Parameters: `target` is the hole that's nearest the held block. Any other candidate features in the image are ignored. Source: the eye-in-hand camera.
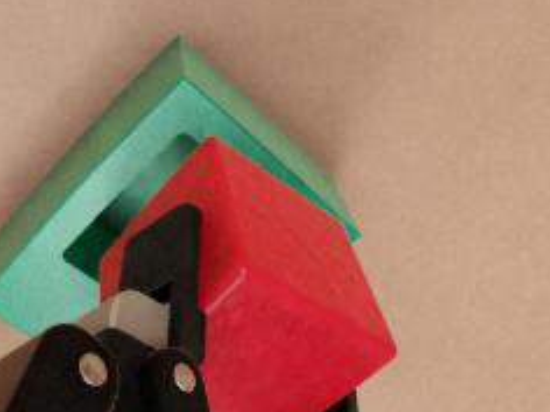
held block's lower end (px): [221, 239]
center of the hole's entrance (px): [186, 247]
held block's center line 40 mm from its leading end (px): [245, 350]
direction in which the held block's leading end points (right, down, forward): [-0.21, -0.68, 0.70]
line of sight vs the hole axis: 36°
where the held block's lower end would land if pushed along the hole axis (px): [217, 216]

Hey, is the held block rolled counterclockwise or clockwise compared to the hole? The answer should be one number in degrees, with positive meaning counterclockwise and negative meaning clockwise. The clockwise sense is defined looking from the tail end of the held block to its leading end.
6

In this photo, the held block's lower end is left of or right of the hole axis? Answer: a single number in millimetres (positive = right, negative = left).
10.0

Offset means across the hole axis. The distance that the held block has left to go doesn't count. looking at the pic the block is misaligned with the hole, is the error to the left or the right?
to the right

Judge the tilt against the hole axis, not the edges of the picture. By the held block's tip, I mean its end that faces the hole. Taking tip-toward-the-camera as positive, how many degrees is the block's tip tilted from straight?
4 degrees

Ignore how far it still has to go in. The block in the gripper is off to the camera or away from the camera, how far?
To the camera, 9.2 mm.
